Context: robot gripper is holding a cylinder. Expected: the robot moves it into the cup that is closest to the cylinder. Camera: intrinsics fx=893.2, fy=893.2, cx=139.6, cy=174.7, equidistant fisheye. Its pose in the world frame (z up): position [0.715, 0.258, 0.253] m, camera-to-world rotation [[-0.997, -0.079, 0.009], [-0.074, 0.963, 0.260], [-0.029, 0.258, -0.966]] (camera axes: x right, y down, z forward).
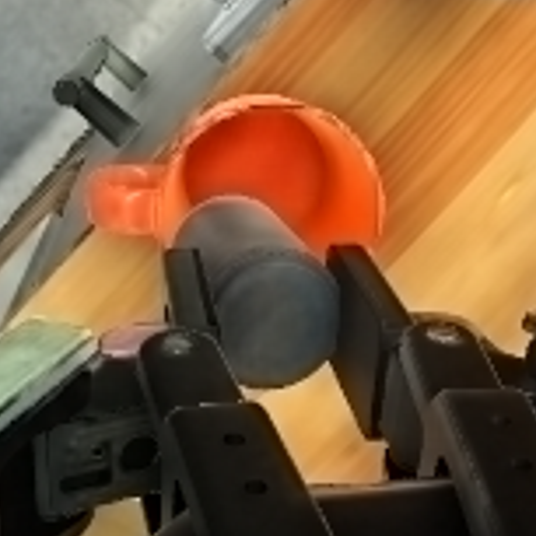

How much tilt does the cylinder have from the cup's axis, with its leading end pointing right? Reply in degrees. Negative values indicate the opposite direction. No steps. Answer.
-6
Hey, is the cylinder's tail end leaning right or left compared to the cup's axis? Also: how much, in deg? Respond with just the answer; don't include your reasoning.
right, 6 degrees
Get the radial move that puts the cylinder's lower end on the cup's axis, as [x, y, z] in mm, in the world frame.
[-10.4, -6.4, 0.0]
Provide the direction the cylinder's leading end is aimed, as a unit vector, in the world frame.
[0.07, 0.11, -0.99]
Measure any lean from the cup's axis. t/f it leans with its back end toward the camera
true
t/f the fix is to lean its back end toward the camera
false
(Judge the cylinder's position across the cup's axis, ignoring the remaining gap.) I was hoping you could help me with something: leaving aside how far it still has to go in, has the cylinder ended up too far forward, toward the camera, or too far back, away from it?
back
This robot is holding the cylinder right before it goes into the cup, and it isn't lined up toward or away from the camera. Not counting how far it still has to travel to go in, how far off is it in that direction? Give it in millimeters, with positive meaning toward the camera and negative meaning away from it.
-2.2 mm
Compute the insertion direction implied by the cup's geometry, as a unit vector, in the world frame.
[0.00, 0.00, -1.00]
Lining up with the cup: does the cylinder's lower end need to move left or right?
right
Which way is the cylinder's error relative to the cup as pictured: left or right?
Left
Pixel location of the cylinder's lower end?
(229, 252)
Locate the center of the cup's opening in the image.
(270, 215)
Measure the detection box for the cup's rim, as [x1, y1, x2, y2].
[162, 108, 376, 315]
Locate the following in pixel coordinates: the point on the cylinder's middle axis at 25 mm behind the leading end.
(247, 281)
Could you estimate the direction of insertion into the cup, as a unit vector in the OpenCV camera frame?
[0.03, -0.26, 0.97]
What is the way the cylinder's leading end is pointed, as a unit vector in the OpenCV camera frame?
[-0.05, -0.16, 0.99]
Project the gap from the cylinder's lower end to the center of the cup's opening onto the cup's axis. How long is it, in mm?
Unclear from this far: probably 4 to 27 mm. A closer look would help.
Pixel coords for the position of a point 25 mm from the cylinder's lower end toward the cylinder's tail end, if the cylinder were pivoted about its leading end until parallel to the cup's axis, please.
(237, 293)
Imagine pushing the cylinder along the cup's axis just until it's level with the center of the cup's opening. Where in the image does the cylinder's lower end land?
(226, 236)
